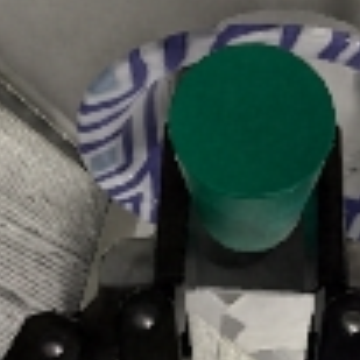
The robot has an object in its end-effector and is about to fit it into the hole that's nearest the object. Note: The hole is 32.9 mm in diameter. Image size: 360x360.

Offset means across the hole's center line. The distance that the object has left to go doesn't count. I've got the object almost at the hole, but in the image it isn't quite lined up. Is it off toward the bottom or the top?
bottom
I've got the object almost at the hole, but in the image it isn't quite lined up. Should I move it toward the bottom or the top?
top
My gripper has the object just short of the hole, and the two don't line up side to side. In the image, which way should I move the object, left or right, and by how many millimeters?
Left, 4 mm
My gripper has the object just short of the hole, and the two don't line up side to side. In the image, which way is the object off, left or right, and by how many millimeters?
Right, 4 mm
